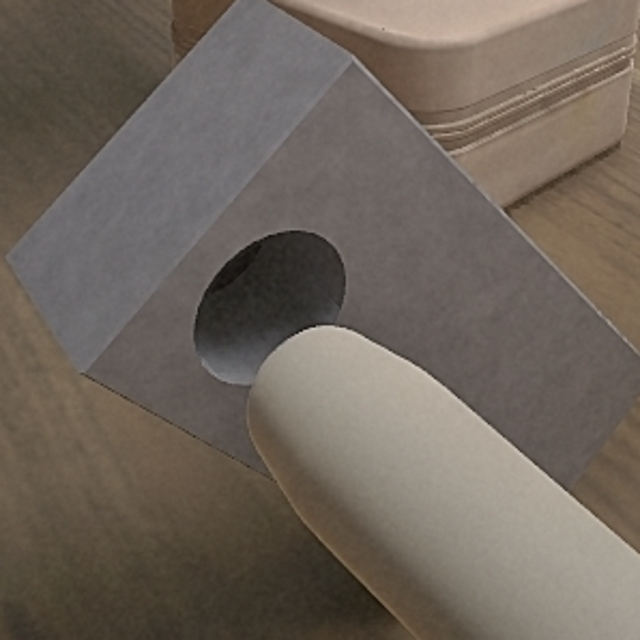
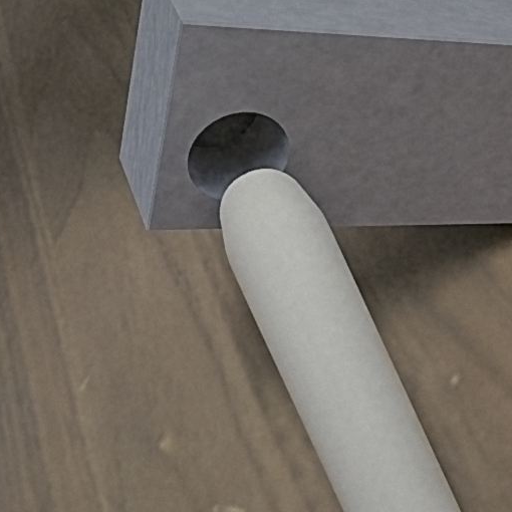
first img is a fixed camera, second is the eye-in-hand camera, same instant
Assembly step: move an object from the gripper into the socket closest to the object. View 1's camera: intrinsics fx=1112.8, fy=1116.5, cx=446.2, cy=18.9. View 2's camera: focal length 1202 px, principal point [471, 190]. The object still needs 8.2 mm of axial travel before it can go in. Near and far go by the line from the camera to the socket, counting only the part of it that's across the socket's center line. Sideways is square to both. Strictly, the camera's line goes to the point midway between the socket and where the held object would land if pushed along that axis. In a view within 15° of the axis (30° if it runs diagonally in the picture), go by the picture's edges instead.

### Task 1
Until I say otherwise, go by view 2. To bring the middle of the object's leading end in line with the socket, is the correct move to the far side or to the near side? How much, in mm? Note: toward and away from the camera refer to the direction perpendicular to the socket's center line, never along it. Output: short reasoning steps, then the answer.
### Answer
View 2: leading end at [258, 198], socket at [239, 157]
View 1: leading end at [299, 382], socket at [273, 308]
Let g be the gap along the axis, d the offset away from view 2's camera, and s the offset to the right in view 2
s ≈ -0.3 mm
In view 2 it looks 7.9 mm out along the axis: 0.59 g + 0.81 d = 7.9
In view 1 it looks -3.1 mm across the axis (right is positive): -0.77 d + 0.64 s = -3.1
Solving: g = 8.2 mm, d = 3.8 mm
Answer: Near side, 3.8 mm

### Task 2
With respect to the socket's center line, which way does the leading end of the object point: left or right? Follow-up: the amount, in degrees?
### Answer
Right, 2°

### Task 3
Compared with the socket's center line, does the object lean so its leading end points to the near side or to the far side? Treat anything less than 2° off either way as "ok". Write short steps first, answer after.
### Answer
If it were straight, the object would be seen about 38° from end-on
It's seen about 33° from end-on
Its tail end leans 38 - 33 = 5° to the near side, so its leading end points to the far side
Answer: Far side
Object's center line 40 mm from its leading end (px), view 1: [562, 629]
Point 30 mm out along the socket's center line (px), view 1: [435, 479]
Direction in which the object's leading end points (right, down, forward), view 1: [-0.59, -0.20, 0.78]
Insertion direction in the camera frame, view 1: [-0.59, -0.30, 0.75]
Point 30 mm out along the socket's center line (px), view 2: [290, 257]
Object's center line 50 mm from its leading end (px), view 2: [338, 374]
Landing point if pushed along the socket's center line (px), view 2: [245, 173]
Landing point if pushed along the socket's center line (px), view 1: [262, 340]
